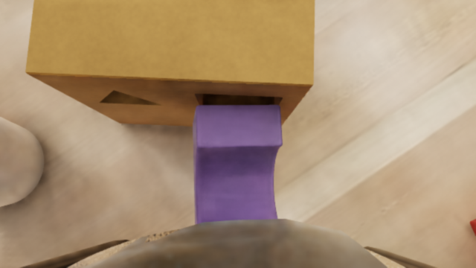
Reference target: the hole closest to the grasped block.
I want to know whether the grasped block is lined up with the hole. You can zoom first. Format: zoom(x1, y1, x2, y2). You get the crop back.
zoom(110, 68, 310, 268)
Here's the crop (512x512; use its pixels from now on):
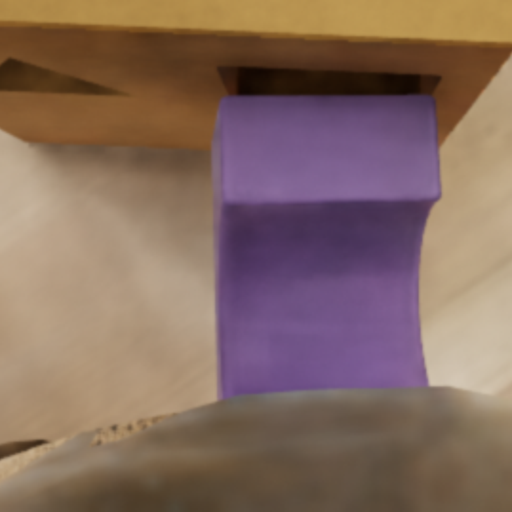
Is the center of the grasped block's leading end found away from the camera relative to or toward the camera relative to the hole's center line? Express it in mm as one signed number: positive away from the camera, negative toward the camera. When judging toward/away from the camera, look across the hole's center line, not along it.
-2.4
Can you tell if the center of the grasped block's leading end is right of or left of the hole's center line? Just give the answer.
left
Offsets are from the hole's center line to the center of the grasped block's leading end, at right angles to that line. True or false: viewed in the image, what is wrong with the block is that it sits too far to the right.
False
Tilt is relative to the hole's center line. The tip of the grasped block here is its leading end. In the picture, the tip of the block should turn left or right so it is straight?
right
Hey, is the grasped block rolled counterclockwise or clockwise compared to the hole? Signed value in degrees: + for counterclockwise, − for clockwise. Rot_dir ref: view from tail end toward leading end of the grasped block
-8
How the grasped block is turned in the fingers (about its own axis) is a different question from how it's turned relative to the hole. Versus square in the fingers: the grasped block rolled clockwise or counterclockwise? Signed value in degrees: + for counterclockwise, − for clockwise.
-9
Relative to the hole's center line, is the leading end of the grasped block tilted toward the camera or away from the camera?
away
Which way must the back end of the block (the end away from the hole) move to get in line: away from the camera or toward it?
Away from the camera
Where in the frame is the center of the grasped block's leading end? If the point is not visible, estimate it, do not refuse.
(314, 117)
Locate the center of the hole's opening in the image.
(328, 94)
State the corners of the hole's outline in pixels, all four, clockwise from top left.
(215, 65), (442, 75), (419, 118), (235, 110)
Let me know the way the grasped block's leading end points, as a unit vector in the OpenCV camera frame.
[-0.04, -0.99, 0.16]
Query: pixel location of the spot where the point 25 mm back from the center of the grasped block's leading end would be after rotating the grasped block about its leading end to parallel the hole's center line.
(308, 249)
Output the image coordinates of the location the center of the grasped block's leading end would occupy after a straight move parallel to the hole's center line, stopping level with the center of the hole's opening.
(315, 91)
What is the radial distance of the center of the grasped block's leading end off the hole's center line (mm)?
3.4 mm
